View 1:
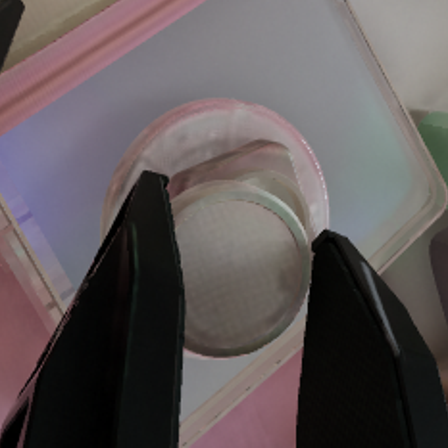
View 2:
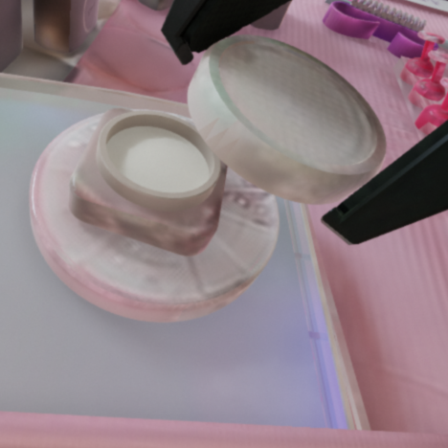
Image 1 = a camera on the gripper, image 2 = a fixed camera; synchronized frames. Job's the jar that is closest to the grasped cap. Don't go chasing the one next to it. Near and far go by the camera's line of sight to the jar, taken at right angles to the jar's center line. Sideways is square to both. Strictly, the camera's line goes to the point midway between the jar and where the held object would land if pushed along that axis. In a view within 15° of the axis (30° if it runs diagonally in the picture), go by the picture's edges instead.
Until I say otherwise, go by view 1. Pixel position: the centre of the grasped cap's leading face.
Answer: (220, 262)
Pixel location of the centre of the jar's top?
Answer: (260, 227)
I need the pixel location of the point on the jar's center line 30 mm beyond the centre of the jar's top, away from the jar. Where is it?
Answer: (342, 266)
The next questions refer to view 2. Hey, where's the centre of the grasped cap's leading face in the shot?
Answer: (275, 125)
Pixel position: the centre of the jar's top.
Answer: (160, 150)
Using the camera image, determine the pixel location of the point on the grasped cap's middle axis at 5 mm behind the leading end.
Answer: (292, 103)
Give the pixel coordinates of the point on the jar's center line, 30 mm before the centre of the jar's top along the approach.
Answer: (200, 9)
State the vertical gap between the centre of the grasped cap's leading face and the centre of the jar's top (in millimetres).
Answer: 18
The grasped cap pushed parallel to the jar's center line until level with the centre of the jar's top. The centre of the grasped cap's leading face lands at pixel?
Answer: (238, 193)
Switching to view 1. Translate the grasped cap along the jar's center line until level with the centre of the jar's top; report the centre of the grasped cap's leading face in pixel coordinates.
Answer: (183, 238)
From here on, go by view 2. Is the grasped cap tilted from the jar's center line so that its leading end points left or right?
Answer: left
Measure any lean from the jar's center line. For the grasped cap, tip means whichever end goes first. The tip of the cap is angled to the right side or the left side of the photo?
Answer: It is angled to the left side.
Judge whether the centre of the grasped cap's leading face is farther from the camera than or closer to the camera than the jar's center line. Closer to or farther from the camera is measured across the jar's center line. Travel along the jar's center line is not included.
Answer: closer
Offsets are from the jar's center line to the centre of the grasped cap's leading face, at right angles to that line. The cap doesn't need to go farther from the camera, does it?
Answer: Yes, it does.
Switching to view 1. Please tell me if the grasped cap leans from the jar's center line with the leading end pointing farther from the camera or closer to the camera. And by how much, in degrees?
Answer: 7° farther
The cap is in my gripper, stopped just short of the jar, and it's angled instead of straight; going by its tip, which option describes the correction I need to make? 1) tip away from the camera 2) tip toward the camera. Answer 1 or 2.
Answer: 2
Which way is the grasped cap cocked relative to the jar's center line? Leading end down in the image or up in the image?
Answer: up
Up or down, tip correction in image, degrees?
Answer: Down 5°
